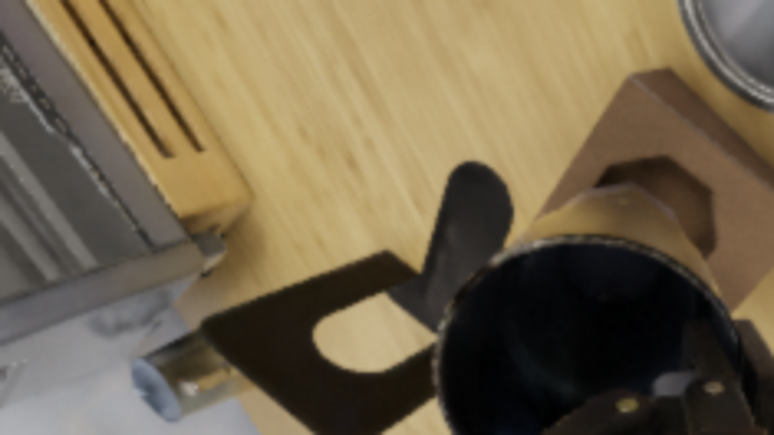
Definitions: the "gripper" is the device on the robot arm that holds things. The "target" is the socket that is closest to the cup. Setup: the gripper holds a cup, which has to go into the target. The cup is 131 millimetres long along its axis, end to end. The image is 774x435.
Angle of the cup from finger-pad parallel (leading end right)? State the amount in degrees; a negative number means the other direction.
6
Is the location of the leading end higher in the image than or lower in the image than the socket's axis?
Lower
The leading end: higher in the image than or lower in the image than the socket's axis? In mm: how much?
Lower, 6.3 mm
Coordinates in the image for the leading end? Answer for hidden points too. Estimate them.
[617, 246]
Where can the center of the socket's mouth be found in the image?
[646, 229]
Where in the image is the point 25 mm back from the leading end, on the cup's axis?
[614, 263]
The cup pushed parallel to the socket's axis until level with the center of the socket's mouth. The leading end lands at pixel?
[618, 243]
